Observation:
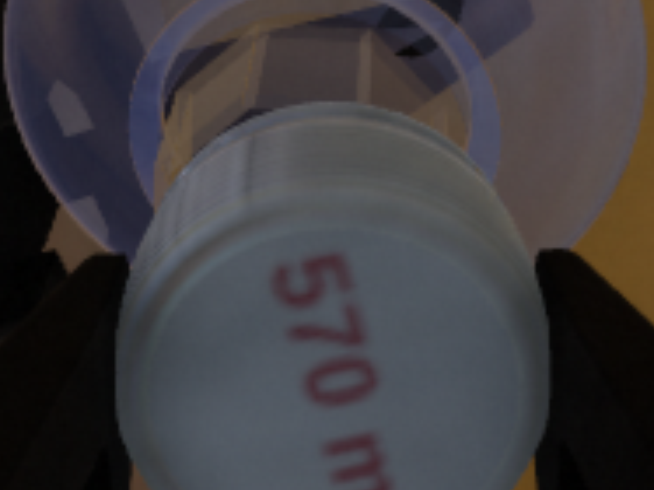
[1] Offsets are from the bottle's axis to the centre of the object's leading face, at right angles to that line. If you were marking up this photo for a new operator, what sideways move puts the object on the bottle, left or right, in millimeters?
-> Left, 3.0 mm
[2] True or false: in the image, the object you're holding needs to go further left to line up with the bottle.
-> True
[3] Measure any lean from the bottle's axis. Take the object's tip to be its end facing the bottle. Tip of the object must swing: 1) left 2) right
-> 2
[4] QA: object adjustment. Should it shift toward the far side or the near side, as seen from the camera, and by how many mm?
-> Near side, 1.5 mm
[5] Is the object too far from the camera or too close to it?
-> Too far from the camera, by 1.5 mm.
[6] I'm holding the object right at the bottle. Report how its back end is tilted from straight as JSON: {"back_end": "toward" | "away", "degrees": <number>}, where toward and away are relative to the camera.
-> {"back_end": "toward", "degrees": 5}
